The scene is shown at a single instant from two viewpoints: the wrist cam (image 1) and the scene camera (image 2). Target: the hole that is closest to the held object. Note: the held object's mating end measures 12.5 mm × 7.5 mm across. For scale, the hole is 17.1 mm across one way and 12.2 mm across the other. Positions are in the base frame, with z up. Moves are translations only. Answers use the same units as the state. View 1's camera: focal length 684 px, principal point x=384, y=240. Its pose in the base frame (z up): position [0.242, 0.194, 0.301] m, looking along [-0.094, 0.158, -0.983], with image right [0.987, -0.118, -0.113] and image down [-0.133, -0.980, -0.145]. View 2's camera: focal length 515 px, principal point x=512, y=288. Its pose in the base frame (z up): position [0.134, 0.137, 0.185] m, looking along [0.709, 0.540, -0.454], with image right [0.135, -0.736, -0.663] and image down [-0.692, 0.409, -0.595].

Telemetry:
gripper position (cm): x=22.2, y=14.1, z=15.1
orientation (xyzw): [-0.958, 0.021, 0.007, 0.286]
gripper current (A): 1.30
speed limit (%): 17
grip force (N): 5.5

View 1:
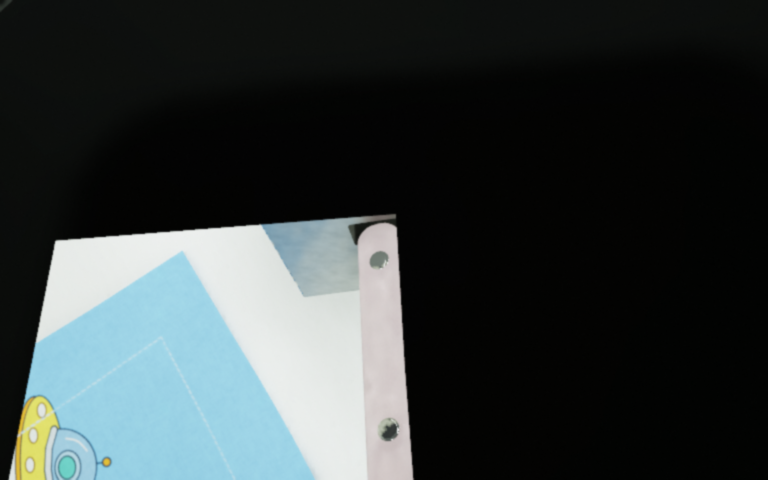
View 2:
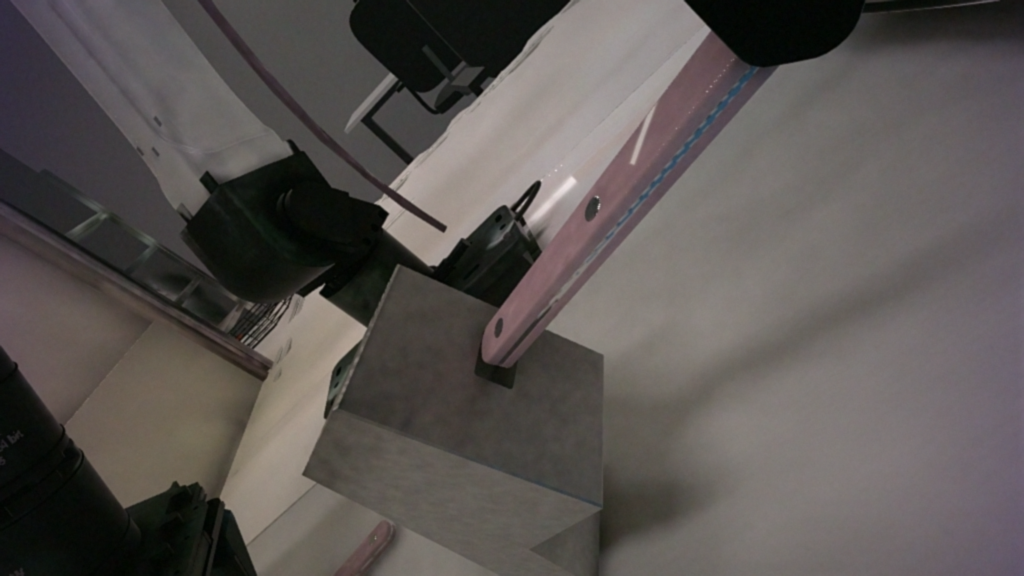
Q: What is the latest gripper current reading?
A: 1.30 A
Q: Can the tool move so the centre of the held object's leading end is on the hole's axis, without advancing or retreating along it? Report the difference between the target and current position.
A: x=0.0, y=-0.1, z=-0.2
